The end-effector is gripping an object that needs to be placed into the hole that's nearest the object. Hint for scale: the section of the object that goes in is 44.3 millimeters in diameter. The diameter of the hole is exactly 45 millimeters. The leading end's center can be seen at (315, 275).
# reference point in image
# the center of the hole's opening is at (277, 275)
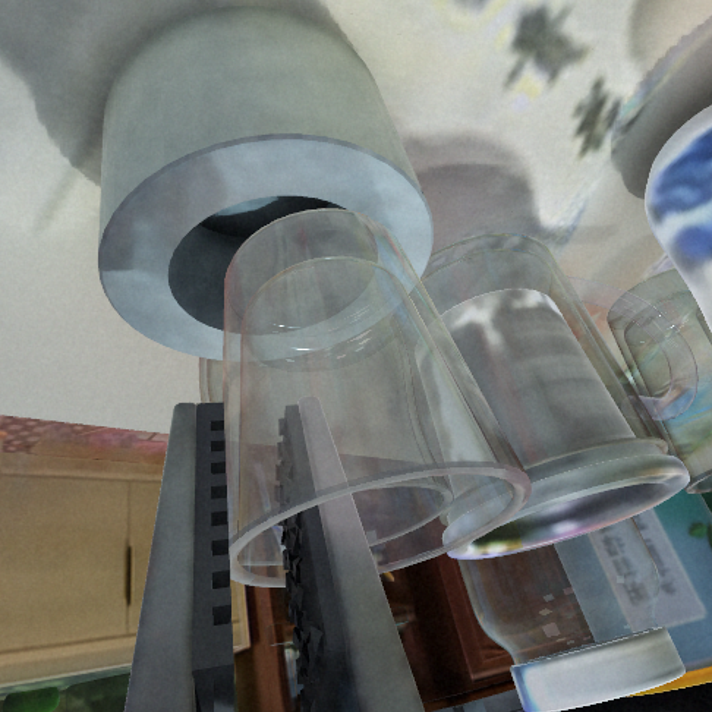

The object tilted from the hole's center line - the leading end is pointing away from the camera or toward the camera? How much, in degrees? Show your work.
Leading end at (315, 275)
50 mm back along its center line: (371, 501)
If it were straight, that would be at (371, 507)
The difference has a component of 4.7 px toward the camera
At about 1.7 px/mm, that's 4.7 / 1.7 = 2.8 mm
Its rear end leans asin(2.8 / 50) = 3° that way, so its leading end points away from the camera
Final answer: 3° away
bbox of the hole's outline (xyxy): [168, 195, 378, 334]
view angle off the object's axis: 48°
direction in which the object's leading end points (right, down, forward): [-0.22, -0.78, 0.59]
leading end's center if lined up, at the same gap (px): (279, 286)
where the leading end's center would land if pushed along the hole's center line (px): (312, 264)
